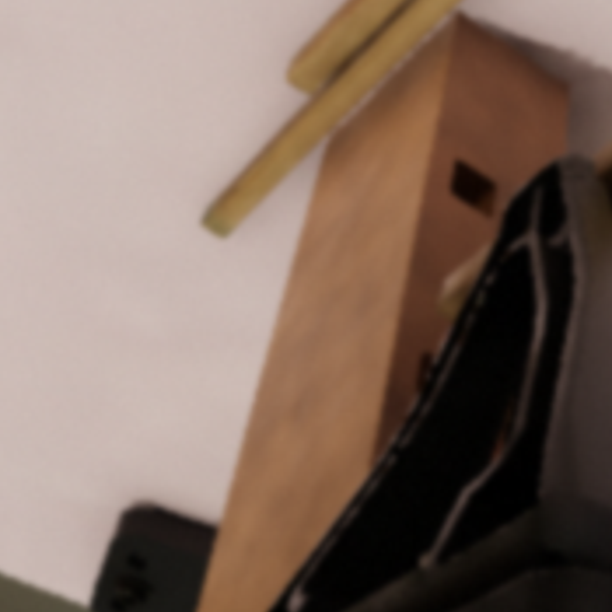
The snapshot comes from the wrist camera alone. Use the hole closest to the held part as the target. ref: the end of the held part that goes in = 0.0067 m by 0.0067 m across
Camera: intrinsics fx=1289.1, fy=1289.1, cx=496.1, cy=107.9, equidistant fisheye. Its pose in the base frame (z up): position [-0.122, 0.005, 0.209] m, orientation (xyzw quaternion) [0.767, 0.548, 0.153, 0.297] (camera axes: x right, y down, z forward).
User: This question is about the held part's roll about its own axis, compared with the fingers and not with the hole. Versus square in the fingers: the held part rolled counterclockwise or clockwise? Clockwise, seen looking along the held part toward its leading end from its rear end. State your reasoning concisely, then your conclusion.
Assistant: Across its leading end, its midline runs from [438, 295] to [474, 320]
Square in the fingers, that would run from [437, 298] to [475, 316]
So it's rolled about 10° clockwise
Answer: clockwise

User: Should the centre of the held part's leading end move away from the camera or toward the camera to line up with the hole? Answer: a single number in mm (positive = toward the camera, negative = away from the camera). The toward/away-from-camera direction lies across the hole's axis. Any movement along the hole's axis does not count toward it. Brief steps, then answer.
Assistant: Leading end at [456, 307], hole at [443, 386]
Gap along the axis ≈ 11.1 mm
Pushed straight in, it lands at [410, 343]
Its miss has a component of 0.1 px toward the camera
Scale that way ≈ 4.49 px/mm
Offset = 0.1 / 4.49 = 0.0 mm
Answer: 0.0

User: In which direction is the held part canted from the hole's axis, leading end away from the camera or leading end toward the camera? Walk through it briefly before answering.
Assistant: If it were straight, the held part would be seen about 51° from end-on
It's seen about 44° from end-on
Its rear end leans 51 - 44 = 7° toward the camera, so its leading end points away from the camera
Answer: away

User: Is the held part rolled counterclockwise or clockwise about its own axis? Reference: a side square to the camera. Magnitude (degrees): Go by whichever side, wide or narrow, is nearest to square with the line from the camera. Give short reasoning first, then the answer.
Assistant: Across its leading end, its midline runs from [438, 295] to [474, 320]
Square to the camera, that would run from [442, 289] to [471, 325]
So it's rolled about 23° counterclockwise
Answer: 23° counterclockwise

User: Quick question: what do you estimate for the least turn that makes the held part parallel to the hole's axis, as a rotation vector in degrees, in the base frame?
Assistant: [-5, -3, -4]

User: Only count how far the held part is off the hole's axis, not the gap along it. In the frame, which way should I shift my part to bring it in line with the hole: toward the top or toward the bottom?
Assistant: bottom

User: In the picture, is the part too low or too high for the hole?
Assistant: It's too high in the picture.

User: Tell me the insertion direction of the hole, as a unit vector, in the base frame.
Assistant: [0.50, -0.87, 0.00]

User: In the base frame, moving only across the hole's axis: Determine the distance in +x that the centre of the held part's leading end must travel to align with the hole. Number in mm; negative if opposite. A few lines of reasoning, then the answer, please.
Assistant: Move down in the image ≈ 8.1 mm, along [0.73, 0.42, 0.53]
Move away from the camera ≈ 0.0 mm, along [0.46, 0.27, -0.85]
x: 8.1 × 0.73 + 0.0 × 0.46 = 5.9 mm
Answer: 5.9

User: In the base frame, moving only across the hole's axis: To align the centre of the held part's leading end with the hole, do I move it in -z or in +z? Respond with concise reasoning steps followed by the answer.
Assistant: Move down in the image ≈ 8.1 mm, along [0.73, 0.42, 0.53]
Move away from the camera ≈ 0.0 mm, along [0.46, 0.27, -0.85]
z: 8.1 × 0.53 + 0.0 × -0.85 = 4.3 mm
Answer: +z

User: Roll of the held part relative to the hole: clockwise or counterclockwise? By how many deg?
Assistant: 7° clockwise
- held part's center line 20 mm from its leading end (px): [539, 241]
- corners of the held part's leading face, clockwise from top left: [444, 278], [480, 303], [468, 336], [431, 311]
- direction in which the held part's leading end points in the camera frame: [-0.56, 0.54, 0.62]
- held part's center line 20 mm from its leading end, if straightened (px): [548, 235]
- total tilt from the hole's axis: 7°
